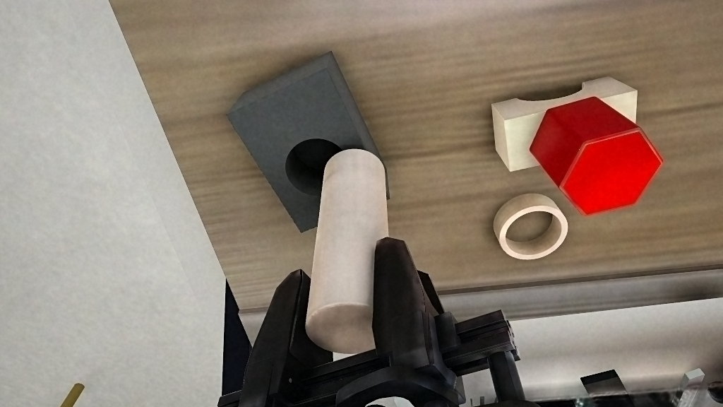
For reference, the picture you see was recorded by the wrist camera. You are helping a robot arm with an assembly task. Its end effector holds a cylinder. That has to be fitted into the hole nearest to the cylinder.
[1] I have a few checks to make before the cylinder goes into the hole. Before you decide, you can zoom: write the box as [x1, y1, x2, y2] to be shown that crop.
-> [190, 60, 510, 380]
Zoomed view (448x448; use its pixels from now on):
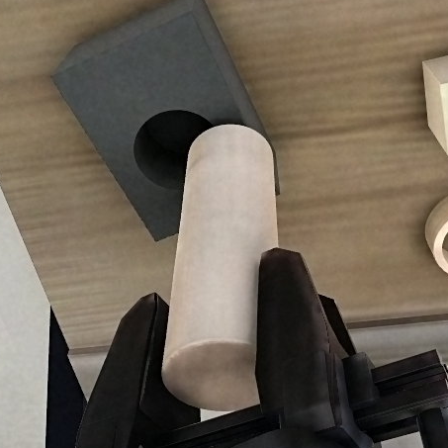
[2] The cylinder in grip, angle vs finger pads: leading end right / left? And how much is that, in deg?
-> Right, 1°
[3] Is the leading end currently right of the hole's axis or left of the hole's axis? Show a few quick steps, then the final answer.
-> Leading end at [230, 158], hole at [178, 151]
Gap along the axis ≈ 3.3 mm
Pushed straight in, it lands at [230, 154]
Its miss has a component of 51.9 px right
Scale that way ≈ 2.83 px/mm
Offset = 51.9 / 2.83 = 18.3 mm
So: Right
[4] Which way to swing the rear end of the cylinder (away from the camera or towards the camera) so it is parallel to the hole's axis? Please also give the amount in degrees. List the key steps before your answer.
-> Leading end at [230, 158]
50 mm back along its center line: [225, 261]
If it were straight, that would be at [228, 241]
The difference has a component of 21.9 px away from the camera
At about 2.88 px/mm, that's 21.9 / 2.88 = 7.6 mm
Its rear end leans asin(7.6 / 50) = 9° that way, so its leading end points towards the camera
So: Towards, 9°
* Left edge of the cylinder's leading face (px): [188, 153]
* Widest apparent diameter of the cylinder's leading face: 85 px
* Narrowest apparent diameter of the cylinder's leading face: 68 px
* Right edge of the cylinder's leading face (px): [272, 163]
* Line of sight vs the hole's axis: 27°
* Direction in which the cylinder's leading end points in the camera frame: [0.02, -0.64, 0.77]
